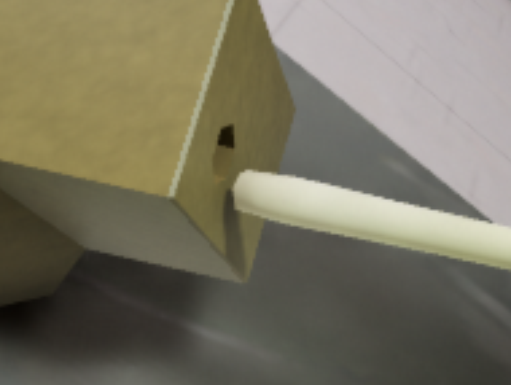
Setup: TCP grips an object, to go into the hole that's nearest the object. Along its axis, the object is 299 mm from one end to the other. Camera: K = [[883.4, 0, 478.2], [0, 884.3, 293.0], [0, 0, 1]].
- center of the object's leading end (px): (232,187)
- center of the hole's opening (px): (223,154)
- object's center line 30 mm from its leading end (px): (443,233)
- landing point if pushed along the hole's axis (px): (225,186)
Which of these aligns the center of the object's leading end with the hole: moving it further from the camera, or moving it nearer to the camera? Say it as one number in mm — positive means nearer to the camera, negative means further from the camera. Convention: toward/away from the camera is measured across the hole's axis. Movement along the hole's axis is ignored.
4
